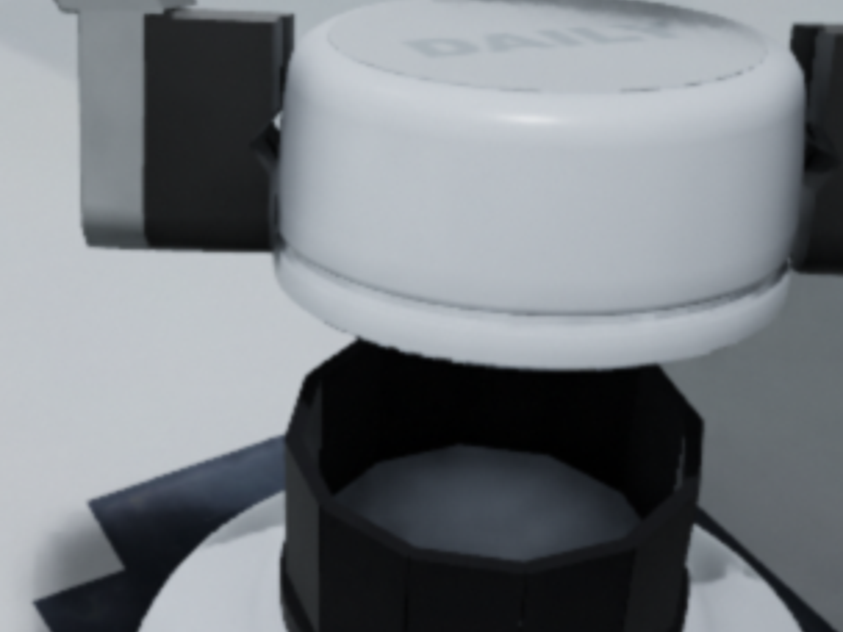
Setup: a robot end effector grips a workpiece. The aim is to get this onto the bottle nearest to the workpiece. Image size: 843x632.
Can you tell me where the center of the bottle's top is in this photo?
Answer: (493, 429)
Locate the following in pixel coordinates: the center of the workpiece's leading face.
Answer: (524, 274)
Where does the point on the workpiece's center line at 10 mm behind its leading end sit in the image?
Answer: (534, 152)
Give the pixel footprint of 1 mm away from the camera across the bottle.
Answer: 7.6
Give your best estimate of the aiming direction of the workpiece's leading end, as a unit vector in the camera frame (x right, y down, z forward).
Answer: [0.00, 0.89, 0.46]
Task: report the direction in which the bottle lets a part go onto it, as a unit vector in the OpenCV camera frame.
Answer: [0.04, 0.75, 0.66]
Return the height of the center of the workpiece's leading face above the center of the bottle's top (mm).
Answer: 12.4
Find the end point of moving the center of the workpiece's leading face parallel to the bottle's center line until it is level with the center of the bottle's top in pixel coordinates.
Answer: (512, 397)
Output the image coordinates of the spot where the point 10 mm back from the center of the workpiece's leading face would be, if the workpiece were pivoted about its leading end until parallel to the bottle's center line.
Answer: (535, 164)
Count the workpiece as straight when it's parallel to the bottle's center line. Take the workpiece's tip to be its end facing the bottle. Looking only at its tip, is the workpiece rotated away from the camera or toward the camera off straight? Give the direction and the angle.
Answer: Toward the camera, 13.9°
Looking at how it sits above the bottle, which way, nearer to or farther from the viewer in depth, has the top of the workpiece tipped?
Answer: Away from the viewer
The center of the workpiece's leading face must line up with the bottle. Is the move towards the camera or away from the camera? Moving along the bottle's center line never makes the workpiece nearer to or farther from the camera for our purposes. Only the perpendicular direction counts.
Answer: towards
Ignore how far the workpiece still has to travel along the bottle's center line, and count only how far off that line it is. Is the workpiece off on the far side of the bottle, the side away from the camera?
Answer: Yes
